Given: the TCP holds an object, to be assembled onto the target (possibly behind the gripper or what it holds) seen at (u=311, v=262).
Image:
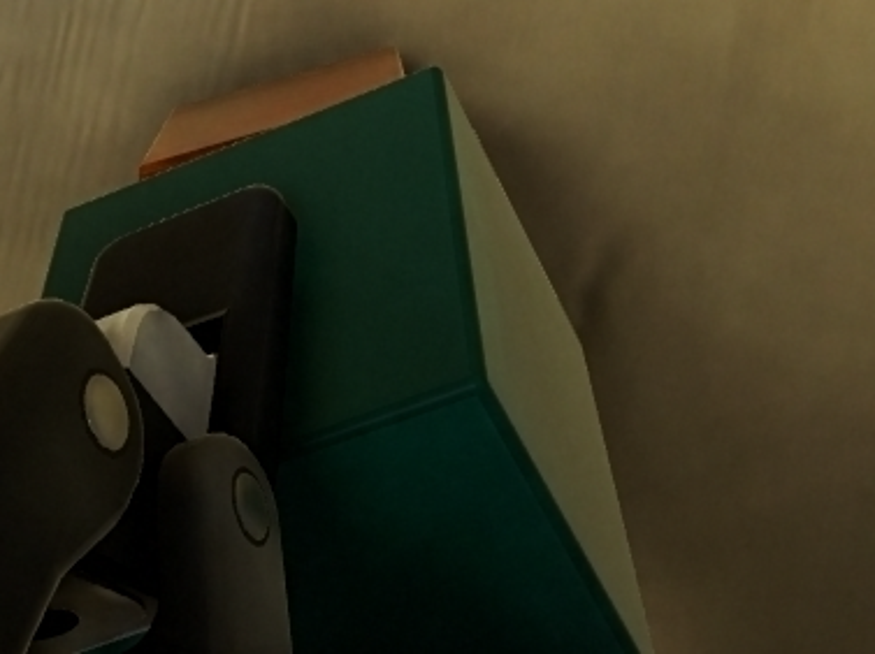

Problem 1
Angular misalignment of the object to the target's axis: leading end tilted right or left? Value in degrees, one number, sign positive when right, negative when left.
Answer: -1.3

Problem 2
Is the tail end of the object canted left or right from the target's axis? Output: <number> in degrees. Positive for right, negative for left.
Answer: 1.3

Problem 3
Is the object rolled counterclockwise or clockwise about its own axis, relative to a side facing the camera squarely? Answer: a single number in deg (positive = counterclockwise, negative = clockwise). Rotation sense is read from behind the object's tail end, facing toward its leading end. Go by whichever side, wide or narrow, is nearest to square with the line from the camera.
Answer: 25.2

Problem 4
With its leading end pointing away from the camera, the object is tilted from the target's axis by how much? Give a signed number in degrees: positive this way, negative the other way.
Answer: -21.9

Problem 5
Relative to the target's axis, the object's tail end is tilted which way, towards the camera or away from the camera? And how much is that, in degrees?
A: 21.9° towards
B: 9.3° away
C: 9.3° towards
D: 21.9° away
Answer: D

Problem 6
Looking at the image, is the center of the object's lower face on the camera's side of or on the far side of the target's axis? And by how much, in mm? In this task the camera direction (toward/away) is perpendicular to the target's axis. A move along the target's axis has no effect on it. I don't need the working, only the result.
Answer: camera's side, 2 mm

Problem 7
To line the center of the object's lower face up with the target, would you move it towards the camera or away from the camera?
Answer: away

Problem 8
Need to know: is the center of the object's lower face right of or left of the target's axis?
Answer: right

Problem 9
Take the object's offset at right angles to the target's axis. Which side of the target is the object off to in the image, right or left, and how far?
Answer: Right, 3 mm

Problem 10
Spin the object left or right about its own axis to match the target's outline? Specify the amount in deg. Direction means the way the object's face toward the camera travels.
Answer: right, 9.1°

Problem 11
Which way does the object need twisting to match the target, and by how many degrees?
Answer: Clockwise, 9.1°
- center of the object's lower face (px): [333, 280]
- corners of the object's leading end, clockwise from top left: [59, 208], [439, 59], [584, 346], [245, 464]
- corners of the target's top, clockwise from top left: [132, 167], [409, 89], [484, 354], [215, 430]
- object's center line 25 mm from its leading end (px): [333, 432]
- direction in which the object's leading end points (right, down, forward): [-0.04, -0.48, 0.87]
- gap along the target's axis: 13 mm
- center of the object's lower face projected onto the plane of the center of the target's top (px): [334, 247]
